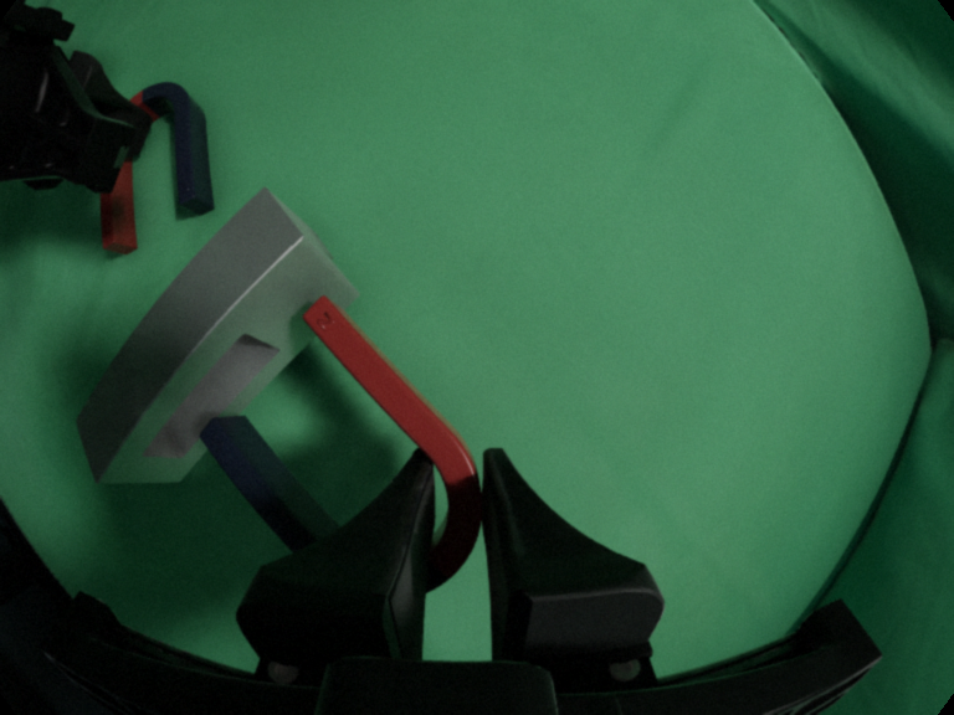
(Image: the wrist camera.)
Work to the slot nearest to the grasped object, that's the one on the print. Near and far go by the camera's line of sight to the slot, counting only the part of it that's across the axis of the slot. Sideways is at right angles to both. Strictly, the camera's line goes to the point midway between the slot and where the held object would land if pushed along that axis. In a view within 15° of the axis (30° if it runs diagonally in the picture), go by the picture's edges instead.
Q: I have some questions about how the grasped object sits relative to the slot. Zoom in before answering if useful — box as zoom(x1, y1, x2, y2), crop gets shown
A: zoom(0, 135, 580, 715)
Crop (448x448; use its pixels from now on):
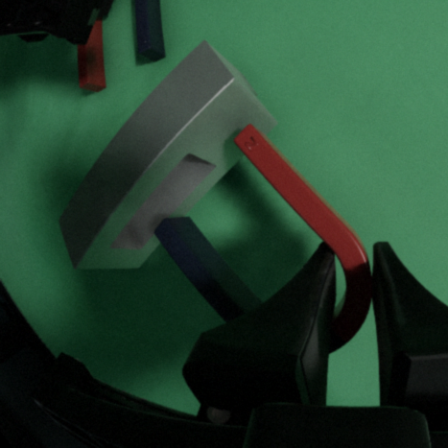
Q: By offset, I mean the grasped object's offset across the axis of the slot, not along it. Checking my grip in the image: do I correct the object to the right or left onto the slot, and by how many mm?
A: Left, 23.2 mm
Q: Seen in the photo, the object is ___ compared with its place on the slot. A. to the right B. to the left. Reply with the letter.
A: A
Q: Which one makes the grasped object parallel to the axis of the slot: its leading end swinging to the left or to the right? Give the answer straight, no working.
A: right
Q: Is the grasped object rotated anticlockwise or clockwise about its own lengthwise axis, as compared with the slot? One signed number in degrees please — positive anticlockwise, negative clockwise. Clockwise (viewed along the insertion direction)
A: 0
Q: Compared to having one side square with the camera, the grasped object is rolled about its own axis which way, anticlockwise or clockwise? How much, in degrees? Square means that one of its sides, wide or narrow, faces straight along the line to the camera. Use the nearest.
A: anticlockwise, 18°
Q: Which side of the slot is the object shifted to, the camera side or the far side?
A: The camera side, 10.7 mm.
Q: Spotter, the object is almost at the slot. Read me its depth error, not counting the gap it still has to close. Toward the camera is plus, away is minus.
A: +10.7 mm
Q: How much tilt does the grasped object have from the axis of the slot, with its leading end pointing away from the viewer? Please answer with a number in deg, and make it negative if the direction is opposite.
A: -8
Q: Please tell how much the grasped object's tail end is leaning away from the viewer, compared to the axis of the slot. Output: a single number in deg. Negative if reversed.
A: 8
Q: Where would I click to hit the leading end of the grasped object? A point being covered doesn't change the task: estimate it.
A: (207, 181)
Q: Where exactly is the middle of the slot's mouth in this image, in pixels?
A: (159, 207)
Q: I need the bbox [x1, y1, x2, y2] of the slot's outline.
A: [108, 152, 217, 249]
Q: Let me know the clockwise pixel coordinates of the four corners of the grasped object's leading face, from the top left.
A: (249, 122), (265, 134), (177, 228), (151, 231)
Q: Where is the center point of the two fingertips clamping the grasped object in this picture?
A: (353, 264)
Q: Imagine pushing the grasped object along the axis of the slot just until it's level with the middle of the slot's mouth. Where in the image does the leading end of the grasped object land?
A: (198, 167)
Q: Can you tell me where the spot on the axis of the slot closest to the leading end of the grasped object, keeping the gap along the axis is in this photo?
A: (167, 221)
